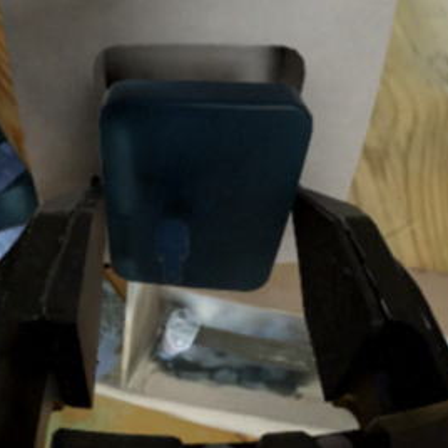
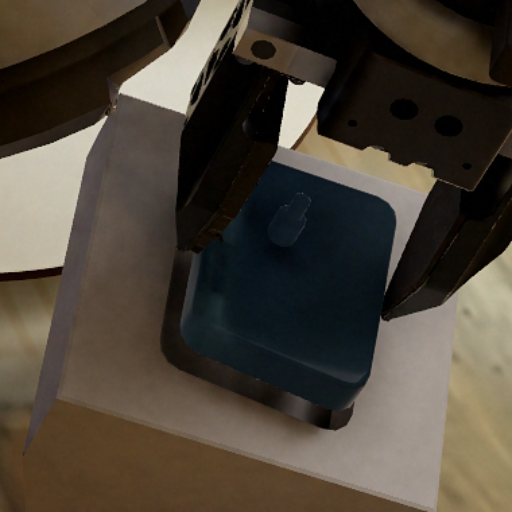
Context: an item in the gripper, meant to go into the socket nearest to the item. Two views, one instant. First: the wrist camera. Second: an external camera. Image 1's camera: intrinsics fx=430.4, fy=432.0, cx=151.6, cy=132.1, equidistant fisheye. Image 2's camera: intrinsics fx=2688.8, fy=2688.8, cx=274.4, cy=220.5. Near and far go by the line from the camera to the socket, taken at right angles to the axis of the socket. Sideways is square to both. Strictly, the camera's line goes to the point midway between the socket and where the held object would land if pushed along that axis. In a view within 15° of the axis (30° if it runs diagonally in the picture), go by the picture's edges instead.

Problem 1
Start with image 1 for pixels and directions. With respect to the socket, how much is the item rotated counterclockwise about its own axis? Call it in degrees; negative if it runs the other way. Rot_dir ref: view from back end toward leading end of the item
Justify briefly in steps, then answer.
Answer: Across its leading end, its midline runs from [108, 185] to [285, 188]
Matched to the socket, that would run from [108, 187] to [285, 186]
So it's rolled about 1° clockwise
Answer: -1
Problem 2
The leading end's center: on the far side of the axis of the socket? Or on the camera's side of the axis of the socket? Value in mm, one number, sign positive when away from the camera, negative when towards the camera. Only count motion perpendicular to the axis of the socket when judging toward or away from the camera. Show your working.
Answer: Image 1: leading end at [198, 187], socket at [197, 158]
Image 2: leading end at [282, 290], socket at [272, 296]
Let g be the gap along the axis, d the offset away from image 1's camera, and s the offset to the right in image 1
s ≈ -0.4 mm
In image 1 it looks 7.5 mm out along the axis: 0.6 g + 0.8 d = 7.5
In image 2 it looks 2.4 mm out along the axis: 0.62 g - 0.7 d + 0.35 s = 2.4
Solving: g = 7.9 mm, d = 3.4 mm
Answer: 3.4
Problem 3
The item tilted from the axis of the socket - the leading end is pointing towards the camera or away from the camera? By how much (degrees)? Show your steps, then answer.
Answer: Leading end at [198, 187]
30 mm back along its center line: [206, 277]
If it were straight, that would be at [206, 282]
The difference has a component of 4.3 px towards the camera
At about 2.87 px/mm, that's 4.3 / 2.87 = 1.5 mm
Its back end leans asin(1.5 / 30) = 3° that way, so its leading end points away from the camera
Answer: Away, 3°
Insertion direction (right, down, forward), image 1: [0.03, -0.55, 0.83]
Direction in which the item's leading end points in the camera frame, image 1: [0.03, -0.51, 0.86]
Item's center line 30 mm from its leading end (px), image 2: [327, 218]
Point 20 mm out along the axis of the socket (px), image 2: [301, 252]
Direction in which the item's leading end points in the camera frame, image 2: [-0.35, 0.58, 0.74]
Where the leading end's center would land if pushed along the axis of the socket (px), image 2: [271, 308]
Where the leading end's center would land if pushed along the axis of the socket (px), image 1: [196, 168]
